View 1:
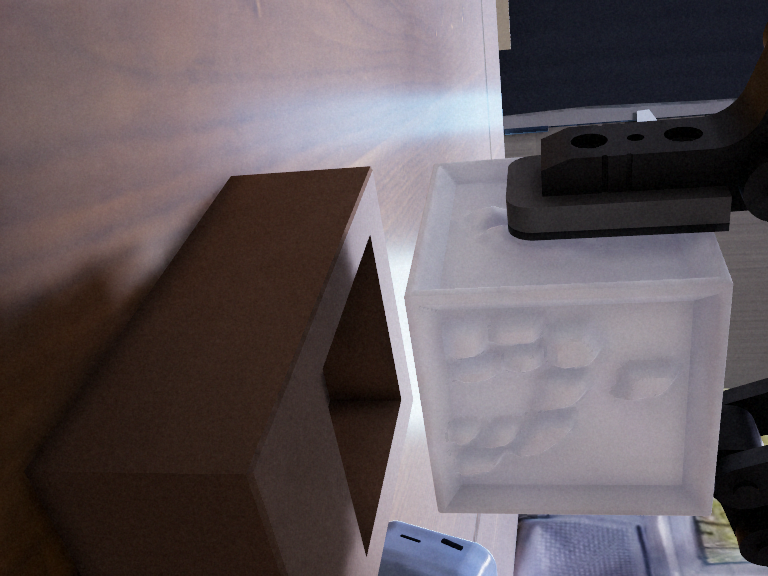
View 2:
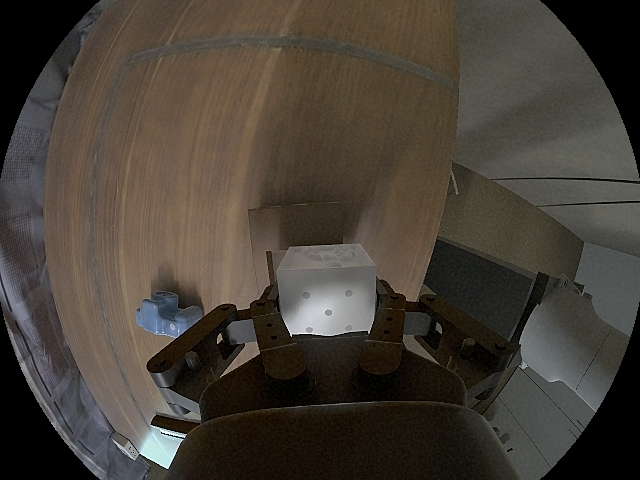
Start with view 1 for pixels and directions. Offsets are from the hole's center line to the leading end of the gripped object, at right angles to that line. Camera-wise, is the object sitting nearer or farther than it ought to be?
nearer
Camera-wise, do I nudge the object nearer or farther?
farther
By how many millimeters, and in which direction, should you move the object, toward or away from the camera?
20 mm away from the camera
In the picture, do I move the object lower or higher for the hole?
Move it lower in the picture.
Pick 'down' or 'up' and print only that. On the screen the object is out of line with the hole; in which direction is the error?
up
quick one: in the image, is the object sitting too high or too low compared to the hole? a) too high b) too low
a
